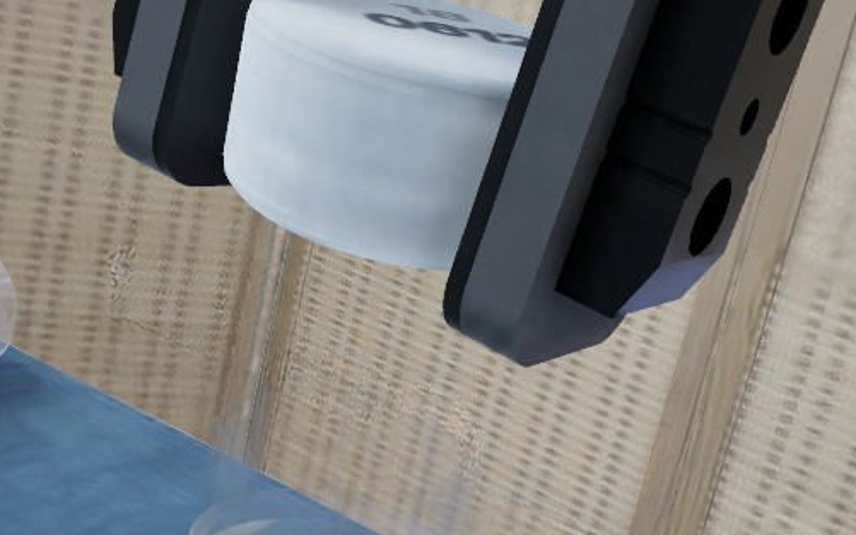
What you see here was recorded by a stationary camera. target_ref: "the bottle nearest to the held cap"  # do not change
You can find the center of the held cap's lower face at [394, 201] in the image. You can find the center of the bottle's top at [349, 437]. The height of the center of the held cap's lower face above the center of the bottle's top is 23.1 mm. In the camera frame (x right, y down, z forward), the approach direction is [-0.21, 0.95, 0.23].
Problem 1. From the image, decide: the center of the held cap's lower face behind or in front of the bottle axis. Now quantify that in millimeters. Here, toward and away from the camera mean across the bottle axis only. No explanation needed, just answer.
0 mm
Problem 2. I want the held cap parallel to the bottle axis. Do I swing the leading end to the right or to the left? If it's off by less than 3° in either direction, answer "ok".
ok
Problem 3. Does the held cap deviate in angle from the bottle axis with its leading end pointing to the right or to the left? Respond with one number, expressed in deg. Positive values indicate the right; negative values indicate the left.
-1
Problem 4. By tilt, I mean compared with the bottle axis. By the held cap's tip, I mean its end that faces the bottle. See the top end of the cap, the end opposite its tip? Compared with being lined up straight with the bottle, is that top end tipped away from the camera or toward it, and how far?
Toward the camera, 7 degrees.
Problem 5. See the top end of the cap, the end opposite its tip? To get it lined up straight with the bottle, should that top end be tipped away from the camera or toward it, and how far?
Away from the camera, 7 degrees.
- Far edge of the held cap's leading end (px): [405, 149]
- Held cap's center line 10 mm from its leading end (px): [418, 95]
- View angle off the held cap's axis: 70°
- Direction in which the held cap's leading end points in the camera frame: [-0.24, 0.91, 0.35]
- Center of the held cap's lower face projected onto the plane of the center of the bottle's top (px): [346, 437]
